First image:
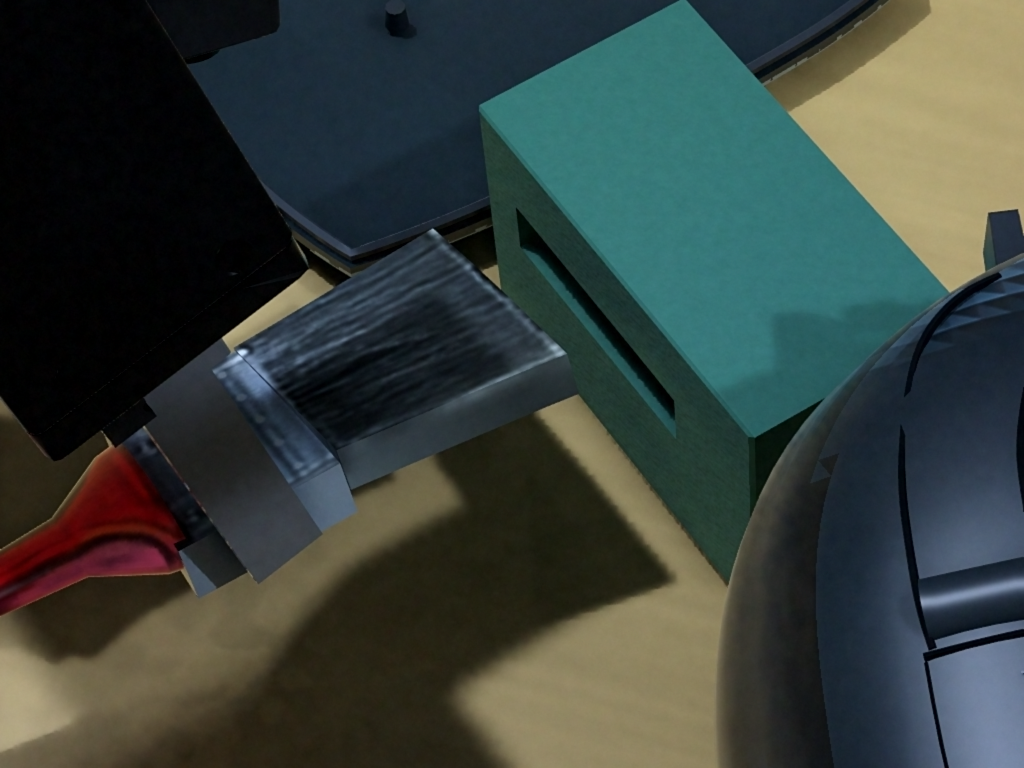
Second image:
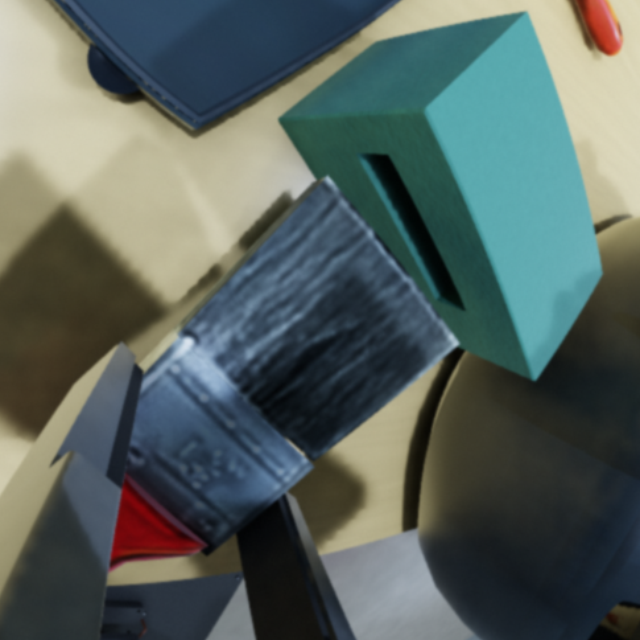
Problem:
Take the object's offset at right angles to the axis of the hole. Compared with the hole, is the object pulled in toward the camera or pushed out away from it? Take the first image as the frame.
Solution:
Pulled in
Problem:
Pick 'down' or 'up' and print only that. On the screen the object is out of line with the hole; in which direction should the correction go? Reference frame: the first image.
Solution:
down
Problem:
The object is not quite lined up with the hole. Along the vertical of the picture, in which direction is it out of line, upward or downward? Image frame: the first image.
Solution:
Upward
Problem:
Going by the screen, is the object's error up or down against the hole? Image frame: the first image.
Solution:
The error is up on the screen.
